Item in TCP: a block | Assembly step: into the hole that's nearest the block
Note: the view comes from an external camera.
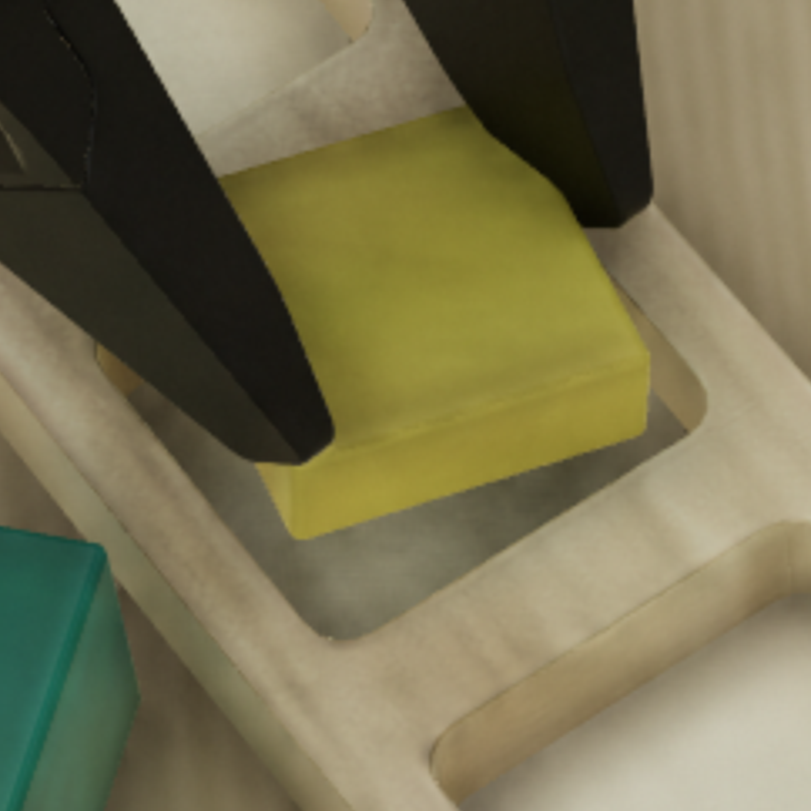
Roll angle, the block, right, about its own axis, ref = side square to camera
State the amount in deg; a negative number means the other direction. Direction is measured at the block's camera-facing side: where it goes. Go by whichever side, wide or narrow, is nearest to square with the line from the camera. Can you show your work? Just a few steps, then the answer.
Across its bottom, its midline runs from [224, 409] to [576, 301]
Square to the camera, that would run from [211, 350] to [591, 359]
So it's rolled about 23° right
So: 23
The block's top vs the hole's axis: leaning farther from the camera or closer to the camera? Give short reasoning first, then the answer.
If it were straight, the block would be seen about 34° from end-on
It's seen about 39° from end-on
Its top leans 39 - 34 = 5° farther from the camera, so its bottom points closer to the camera
So: Farther
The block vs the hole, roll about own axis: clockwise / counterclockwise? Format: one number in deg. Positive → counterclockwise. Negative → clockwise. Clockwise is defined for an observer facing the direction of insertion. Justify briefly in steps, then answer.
Across its bottom, its midline runs from [224, 409] to [576, 301]
Matched to the hole, that would run from [241, 435] to [558, 275]
So it's rolled about 12° clockwise
So: -12
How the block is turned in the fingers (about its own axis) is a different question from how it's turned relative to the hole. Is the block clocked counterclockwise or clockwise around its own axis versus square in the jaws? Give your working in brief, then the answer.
Across its bottom, its midline runs from [224, 409] to [576, 301]
Square in the fingers, that would run from [264, 458] to [536, 254]
So it's rolled about 22° clockwise
So: Clockwise
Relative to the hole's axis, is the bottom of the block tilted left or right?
Left
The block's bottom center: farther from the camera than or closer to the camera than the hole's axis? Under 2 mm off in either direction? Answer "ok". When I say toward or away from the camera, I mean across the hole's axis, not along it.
ok
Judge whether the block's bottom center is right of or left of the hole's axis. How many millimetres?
Right, 0.4 mm
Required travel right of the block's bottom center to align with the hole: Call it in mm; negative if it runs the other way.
-0.4
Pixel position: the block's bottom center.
[401, 355]
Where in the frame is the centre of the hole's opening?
[400, 373]
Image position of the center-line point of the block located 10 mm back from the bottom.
[404, 278]
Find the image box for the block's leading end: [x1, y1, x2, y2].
[156, 169, 650, 549]
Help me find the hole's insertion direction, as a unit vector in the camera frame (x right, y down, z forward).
[0.03, 0.57, 0.82]
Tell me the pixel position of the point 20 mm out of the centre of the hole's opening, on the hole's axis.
[377, 240]
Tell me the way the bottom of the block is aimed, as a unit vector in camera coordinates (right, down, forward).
[-0.07, 0.65, 0.75]
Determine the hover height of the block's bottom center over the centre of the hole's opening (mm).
3.6 mm
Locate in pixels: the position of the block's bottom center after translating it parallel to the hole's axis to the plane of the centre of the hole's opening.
[405, 378]
